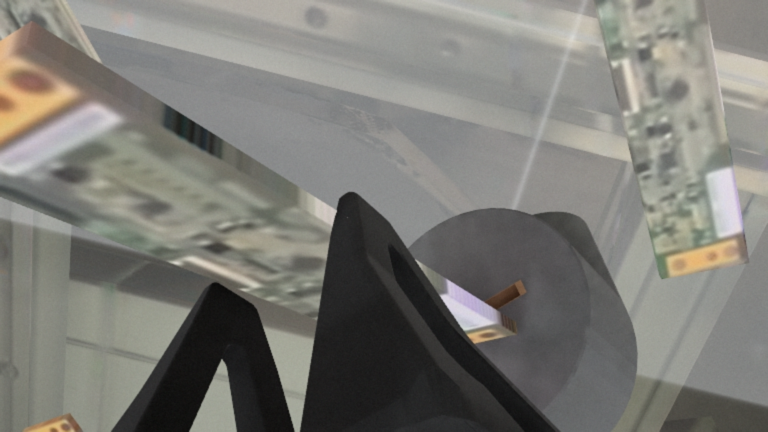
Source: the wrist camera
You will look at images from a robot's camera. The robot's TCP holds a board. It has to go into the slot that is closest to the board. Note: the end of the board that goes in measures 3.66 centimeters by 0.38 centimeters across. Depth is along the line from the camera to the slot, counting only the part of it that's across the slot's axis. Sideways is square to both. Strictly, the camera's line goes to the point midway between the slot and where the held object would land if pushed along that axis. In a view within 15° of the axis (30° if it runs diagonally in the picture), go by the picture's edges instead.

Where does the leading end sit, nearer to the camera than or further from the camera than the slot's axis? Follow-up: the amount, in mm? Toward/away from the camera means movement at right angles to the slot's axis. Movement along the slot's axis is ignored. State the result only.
nearer, 3.6 mm

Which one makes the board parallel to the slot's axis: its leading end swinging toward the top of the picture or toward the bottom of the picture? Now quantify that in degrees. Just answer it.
down, 3 degrees

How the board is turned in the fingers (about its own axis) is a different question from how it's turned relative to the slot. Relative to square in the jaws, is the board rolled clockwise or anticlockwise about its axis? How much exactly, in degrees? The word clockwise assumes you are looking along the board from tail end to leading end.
clockwise, 16 degrees

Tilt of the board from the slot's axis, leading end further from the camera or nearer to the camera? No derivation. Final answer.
further

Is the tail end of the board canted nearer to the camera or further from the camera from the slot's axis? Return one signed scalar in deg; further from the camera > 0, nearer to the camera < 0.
-4

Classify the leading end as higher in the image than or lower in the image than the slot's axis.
lower

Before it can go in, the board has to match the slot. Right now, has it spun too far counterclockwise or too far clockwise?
clockwise

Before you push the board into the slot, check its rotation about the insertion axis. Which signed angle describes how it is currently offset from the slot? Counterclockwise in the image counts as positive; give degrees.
-17°

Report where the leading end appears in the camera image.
x=462, y=340

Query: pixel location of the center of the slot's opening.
x=468, y=319

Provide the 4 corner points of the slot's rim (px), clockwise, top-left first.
x=419, y=341, x=514, y=283, x=520, y=295, x=422, y=353

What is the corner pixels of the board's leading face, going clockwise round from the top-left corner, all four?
x=412, y=346, x=515, y=321, x=517, y=334, x=413, y=357

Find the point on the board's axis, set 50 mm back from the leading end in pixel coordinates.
x=374, y=297

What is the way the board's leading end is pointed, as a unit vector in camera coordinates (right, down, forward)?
[0.54, 0.36, 0.76]

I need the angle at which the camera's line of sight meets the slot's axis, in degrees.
34 degrees

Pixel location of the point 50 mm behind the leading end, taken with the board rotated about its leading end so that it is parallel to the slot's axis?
x=370, y=283

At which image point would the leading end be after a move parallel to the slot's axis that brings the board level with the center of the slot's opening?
x=465, y=341

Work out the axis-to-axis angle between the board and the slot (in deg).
5 degrees
